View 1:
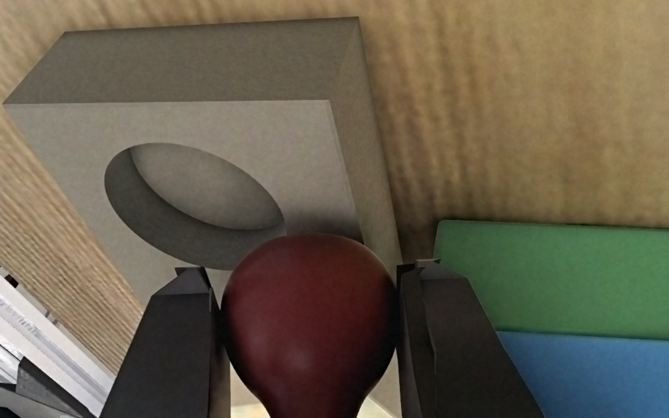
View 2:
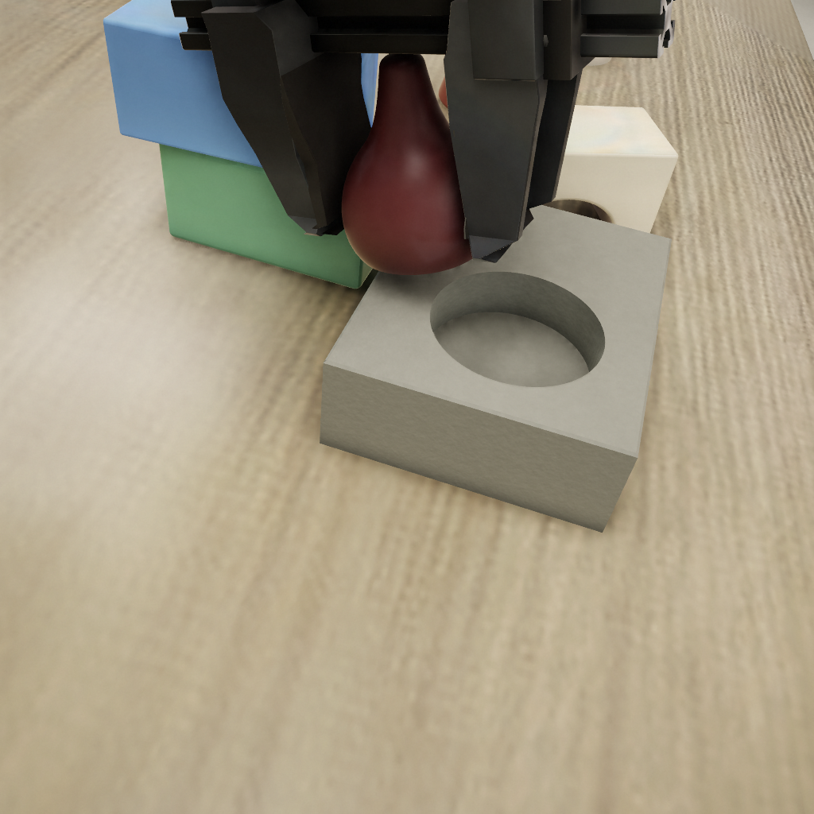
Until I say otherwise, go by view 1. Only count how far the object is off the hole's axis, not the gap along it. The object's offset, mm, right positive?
25.5 mm
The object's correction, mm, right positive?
-25.5 mm
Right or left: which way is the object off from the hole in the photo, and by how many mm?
Right, 25.5 mm
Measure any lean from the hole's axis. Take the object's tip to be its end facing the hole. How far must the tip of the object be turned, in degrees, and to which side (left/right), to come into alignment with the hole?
16 degrees, right
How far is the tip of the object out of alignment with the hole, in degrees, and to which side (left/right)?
16 degrees, left
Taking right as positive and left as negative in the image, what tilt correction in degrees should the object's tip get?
16°
